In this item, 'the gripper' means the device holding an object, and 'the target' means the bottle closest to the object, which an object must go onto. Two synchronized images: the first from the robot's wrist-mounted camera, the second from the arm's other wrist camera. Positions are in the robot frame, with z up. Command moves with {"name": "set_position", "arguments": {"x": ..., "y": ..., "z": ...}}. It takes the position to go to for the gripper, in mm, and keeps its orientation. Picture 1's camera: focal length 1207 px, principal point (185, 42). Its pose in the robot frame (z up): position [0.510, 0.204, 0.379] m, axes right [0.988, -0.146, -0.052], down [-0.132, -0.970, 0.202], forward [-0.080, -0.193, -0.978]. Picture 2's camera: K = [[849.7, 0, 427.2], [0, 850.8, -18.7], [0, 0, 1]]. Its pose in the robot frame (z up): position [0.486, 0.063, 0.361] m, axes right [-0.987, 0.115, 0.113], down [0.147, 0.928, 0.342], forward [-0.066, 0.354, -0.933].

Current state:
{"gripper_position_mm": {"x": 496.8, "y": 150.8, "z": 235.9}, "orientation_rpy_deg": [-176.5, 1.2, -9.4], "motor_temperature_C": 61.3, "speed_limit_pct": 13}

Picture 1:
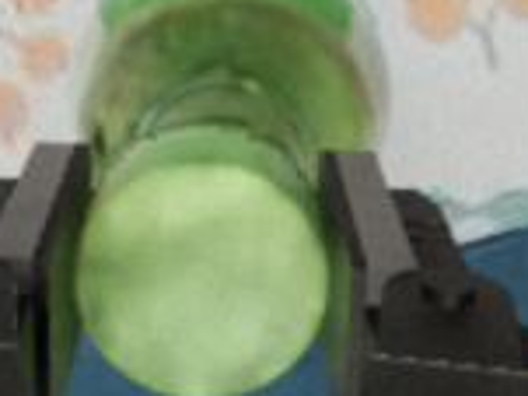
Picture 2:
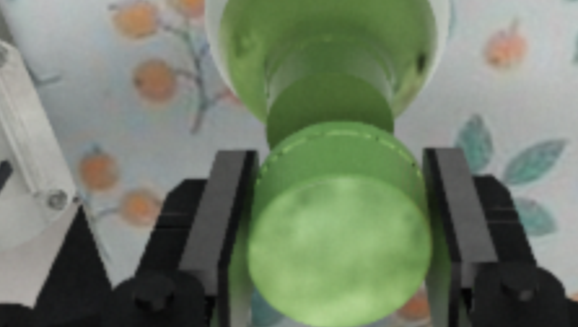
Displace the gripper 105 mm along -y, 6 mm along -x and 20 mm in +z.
{"name": "set_position", "arguments": {"x": 490.8, "y": 45.8, "z": 255.9}}
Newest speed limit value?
13%
